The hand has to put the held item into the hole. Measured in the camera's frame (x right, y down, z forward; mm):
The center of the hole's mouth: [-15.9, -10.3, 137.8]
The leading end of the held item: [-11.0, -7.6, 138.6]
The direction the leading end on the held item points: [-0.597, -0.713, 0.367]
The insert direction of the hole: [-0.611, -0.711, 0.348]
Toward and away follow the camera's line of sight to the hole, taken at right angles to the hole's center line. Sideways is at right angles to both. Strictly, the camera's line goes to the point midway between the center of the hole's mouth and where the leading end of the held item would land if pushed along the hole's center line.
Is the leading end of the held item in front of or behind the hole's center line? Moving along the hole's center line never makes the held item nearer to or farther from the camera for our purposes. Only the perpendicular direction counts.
behind

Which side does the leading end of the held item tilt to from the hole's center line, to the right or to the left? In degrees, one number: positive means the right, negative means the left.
1

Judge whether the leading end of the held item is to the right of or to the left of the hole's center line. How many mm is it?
2 mm right

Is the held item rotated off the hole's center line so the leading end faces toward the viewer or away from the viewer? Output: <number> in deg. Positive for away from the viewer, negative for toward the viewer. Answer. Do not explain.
1
